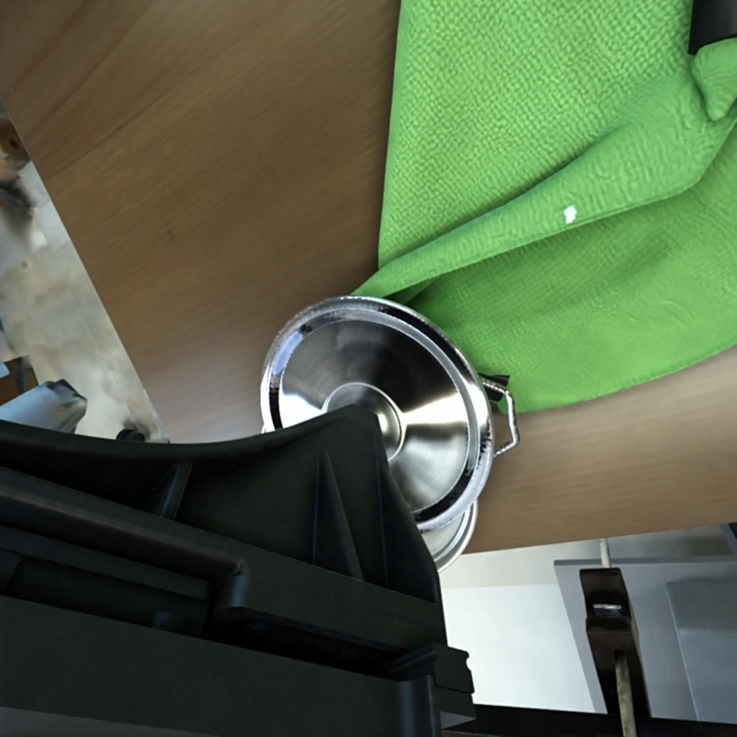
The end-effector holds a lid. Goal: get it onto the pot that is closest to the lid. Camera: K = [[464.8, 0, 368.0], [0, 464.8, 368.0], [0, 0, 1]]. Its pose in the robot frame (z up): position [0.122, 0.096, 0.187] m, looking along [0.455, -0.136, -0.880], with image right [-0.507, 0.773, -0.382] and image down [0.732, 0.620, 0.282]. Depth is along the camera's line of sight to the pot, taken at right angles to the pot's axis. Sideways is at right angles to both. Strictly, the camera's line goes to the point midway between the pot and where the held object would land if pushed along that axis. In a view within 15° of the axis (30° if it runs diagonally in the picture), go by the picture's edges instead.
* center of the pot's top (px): (358, 483)
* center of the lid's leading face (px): (366, 421)
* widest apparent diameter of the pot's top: 240 px
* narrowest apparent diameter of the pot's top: 190 px
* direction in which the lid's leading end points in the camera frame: [0.44, -0.30, 0.85]
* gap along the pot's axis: 4.6 mm
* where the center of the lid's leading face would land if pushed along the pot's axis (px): (370, 417)
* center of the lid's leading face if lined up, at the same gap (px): (354, 488)
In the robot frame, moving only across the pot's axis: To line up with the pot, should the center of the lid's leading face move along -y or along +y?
+y
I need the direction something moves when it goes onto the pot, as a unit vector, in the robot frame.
[0.00, 0.00, -1.00]
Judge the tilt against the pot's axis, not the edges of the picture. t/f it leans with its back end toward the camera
false
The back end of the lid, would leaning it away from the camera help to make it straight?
No
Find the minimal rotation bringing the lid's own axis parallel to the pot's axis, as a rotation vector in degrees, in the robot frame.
[-2, -3, 0]
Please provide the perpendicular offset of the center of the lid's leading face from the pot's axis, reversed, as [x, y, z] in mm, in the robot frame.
[28.8, 12.5, 0.0]
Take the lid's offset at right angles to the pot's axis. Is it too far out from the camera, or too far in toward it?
Too far in toward the camera, 28.1 mm.
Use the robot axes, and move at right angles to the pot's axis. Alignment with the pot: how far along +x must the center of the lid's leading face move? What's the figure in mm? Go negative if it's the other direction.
28.8
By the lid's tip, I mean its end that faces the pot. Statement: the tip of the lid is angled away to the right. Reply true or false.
true
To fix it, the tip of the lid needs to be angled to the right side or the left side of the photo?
It needs to be angled to the left side.
